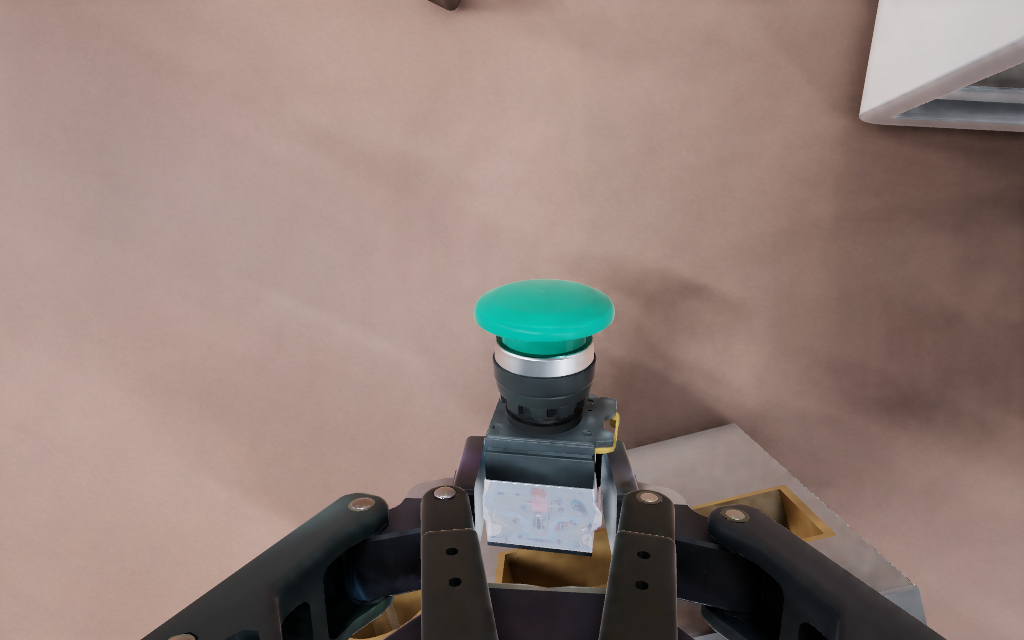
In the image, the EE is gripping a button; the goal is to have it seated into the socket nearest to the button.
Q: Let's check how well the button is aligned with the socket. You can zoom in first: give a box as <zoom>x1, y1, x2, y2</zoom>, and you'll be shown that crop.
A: <zoom>280, 110, 810, 640</zoom>
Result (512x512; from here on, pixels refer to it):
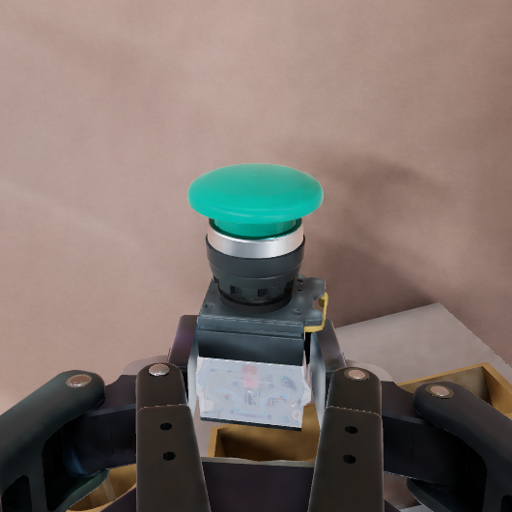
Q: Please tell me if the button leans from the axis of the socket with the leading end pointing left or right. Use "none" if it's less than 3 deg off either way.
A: left
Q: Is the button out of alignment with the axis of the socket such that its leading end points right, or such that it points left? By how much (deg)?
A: left, 13 deg
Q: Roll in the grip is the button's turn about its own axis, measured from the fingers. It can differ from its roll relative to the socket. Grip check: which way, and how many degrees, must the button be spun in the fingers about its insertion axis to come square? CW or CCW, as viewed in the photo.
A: CCW 7°
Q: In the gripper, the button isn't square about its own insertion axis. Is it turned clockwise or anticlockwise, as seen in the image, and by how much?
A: clockwise, 7°
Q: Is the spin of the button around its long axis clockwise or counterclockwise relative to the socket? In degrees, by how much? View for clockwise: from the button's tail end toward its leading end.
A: clockwise, 9 deg
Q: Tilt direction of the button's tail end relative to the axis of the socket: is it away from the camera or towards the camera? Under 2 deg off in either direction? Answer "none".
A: towards
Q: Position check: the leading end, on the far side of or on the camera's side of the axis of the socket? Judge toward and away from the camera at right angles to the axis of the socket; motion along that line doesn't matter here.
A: far side
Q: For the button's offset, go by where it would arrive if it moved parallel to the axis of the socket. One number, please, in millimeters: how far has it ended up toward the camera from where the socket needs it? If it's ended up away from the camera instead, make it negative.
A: -3 mm
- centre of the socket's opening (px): x=268, y=440
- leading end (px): x=255, y=397
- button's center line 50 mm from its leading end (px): x=255, y=268
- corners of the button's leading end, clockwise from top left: x=216, y=365, x=303, y=373, x=301, y=434, x=200, y=423
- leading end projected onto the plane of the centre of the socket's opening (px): x=266, y=436
